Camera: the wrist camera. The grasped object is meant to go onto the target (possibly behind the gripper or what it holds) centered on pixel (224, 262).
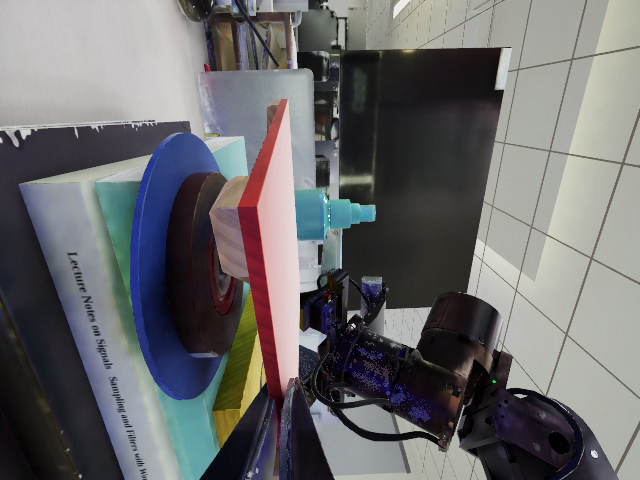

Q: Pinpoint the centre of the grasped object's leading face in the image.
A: [270, 270]
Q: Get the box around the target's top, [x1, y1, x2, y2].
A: [191, 173, 243, 356]
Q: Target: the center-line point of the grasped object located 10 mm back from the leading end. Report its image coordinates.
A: [291, 270]
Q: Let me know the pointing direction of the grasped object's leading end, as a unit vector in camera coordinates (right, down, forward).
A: [-1.00, 0.03, -0.02]
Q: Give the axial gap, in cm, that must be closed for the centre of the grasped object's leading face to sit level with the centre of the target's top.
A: 2.64 cm
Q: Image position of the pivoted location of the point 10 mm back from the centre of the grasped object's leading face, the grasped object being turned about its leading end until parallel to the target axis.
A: [291, 270]
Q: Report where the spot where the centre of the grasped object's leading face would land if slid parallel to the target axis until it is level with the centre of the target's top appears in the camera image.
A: [213, 272]
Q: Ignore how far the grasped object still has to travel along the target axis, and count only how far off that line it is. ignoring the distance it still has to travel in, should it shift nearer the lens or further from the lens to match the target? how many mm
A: further from the lens, 19.6 mm
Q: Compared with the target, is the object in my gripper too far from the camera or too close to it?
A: It's too close to the camera.
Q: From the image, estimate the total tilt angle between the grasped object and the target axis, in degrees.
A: 0°
